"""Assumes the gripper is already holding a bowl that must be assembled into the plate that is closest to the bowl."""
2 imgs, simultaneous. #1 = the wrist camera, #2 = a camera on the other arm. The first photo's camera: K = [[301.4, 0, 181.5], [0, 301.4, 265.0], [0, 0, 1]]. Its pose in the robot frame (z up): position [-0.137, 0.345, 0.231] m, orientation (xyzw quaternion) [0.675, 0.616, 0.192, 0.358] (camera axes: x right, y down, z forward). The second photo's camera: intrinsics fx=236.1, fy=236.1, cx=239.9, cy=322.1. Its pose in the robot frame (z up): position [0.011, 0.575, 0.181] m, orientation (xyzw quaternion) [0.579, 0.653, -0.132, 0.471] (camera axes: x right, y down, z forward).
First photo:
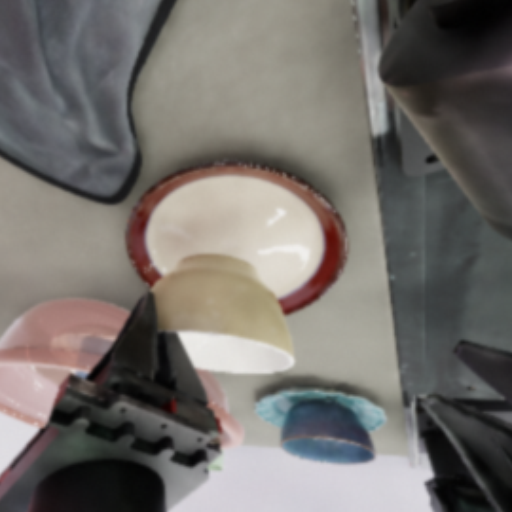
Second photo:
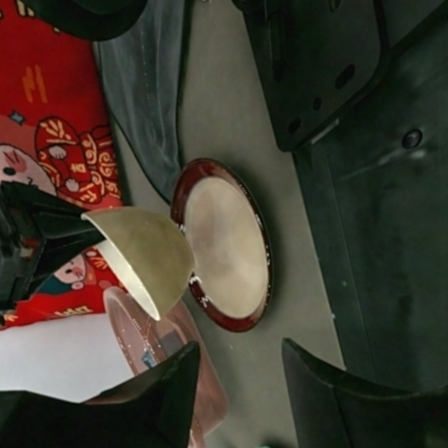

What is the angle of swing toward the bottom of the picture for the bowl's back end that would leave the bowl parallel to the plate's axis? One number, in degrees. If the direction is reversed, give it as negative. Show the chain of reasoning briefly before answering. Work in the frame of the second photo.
Leading end at (175, 243)
50 mm back along its center line: (136, 265)
If it were straight, that would be at (130, 253)
The difference has a component of 13.4 px toward the bottom of the picture
At about 1.04 px/mm, that's 13.4 / 1.04 = 12.9 mm
Its back end leans asin(12.9 / 50) = 15° that way, so its leading end points toward the top of the picture
Answer: -15
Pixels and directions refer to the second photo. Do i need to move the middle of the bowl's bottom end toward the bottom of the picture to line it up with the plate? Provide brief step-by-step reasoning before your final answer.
Leading end at (175, 243), plate at (210, 258)
Gap along the axis ≈ 38.7 mm
Pushed straight in, it lands at (204, 237)
Its miss has a component of 21.5 px toward the top of the picture
Scale that way ≈ 0.86 px/mm
Offset = 21.5 / 0.86 = 25.0 mm
Answer: yes
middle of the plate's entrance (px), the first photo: (228, 262)
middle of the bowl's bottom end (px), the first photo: (215, 275)
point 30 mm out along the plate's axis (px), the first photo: (226, 286)
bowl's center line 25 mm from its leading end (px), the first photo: (213, 303)
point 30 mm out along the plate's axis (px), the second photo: (189, 263)
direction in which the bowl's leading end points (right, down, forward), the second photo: [0.72, -0.59, 0.38]
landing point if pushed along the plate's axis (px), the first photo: (220, 243)
